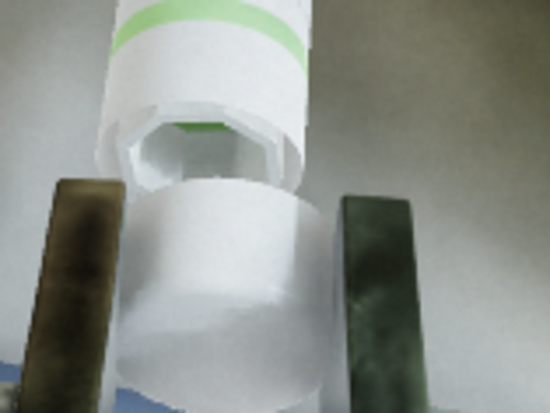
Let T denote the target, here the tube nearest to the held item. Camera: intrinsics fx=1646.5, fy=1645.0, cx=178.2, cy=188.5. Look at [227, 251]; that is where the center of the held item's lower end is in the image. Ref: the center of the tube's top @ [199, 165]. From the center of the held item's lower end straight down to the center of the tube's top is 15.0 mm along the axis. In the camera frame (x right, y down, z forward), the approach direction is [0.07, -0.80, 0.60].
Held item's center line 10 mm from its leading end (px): [221, 326]
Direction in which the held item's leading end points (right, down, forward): [0.08, -0.74, 0.67]
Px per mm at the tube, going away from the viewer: 5.3
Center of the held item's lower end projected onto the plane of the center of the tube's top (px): [234, 142]
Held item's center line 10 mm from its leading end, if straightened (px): [222, 331]
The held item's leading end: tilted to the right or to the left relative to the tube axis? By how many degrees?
1° right
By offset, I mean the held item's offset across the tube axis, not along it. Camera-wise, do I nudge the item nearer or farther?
farther
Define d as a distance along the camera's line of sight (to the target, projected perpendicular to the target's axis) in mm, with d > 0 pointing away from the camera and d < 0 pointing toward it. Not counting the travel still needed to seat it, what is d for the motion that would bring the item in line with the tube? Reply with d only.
5
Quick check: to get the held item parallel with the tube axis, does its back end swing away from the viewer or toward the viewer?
Away
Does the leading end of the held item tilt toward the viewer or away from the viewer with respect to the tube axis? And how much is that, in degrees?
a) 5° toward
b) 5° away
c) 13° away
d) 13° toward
b
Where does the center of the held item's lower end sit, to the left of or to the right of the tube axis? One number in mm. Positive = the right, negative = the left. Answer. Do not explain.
4
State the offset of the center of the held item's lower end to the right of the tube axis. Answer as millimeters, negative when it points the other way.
4
